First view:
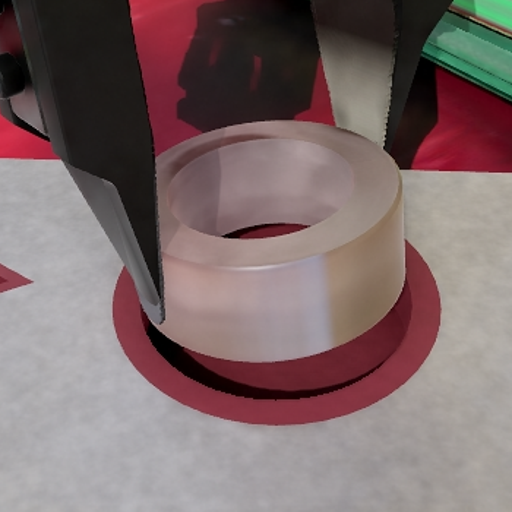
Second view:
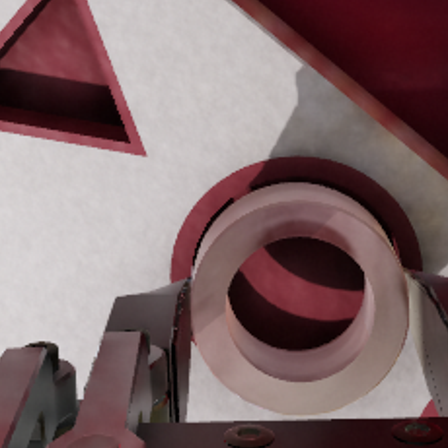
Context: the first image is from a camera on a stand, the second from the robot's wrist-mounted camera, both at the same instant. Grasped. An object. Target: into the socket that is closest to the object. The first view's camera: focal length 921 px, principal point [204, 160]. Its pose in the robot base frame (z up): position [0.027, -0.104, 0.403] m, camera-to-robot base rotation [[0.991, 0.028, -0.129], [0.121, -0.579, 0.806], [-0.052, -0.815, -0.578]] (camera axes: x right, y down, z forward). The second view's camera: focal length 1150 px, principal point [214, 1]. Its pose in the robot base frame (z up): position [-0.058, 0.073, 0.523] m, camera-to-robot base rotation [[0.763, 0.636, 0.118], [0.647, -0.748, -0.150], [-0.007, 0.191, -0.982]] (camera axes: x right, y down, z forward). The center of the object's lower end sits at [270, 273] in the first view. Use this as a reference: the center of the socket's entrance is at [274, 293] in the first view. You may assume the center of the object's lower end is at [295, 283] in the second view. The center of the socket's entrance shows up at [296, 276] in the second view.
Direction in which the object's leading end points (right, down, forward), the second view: [0.02, -0.06, 1.00]
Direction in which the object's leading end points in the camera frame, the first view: [0.13, 0.86, 0.49]
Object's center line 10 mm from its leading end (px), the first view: [264, 221]
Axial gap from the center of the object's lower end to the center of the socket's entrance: 4.3 mm
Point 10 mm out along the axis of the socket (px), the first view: [273, 246]
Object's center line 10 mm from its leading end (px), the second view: [298, 298]
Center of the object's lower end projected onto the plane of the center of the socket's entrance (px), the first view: [270, 292]
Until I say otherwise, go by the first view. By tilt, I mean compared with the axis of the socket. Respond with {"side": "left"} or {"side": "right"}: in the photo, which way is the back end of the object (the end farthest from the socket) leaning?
{"side": "left"}
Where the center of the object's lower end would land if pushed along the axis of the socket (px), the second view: [294, 274]
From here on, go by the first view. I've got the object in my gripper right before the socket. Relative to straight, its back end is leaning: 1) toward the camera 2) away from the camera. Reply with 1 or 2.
2
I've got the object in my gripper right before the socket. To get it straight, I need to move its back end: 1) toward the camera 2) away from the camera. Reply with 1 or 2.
1
